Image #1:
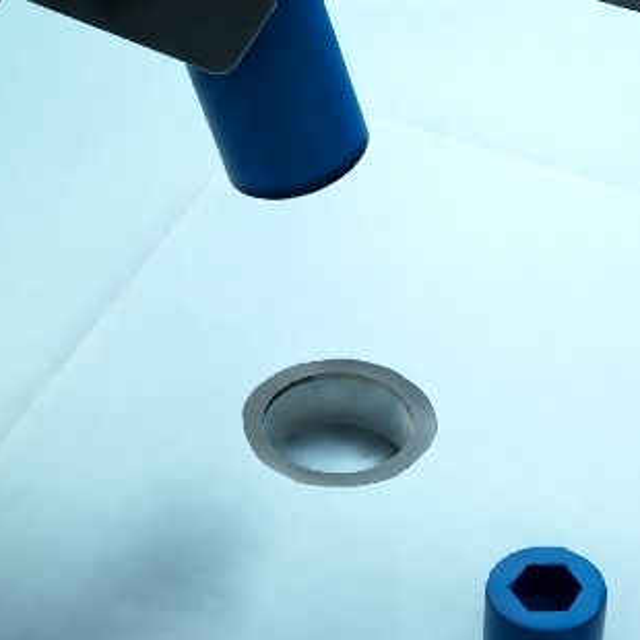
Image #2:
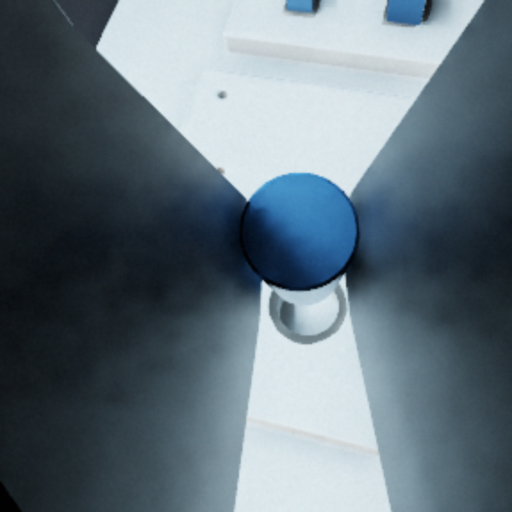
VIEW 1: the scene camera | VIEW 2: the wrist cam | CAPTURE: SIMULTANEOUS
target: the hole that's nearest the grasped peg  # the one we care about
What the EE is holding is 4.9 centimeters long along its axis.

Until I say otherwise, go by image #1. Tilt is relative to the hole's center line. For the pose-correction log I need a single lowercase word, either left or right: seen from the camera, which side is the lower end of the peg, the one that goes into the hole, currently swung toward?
right
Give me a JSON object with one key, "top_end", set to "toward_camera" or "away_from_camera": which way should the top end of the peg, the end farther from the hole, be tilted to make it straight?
{"top_end": "toward_camera"}
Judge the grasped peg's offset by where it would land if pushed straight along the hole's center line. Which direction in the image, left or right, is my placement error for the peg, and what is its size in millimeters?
Left, 4.6 mm
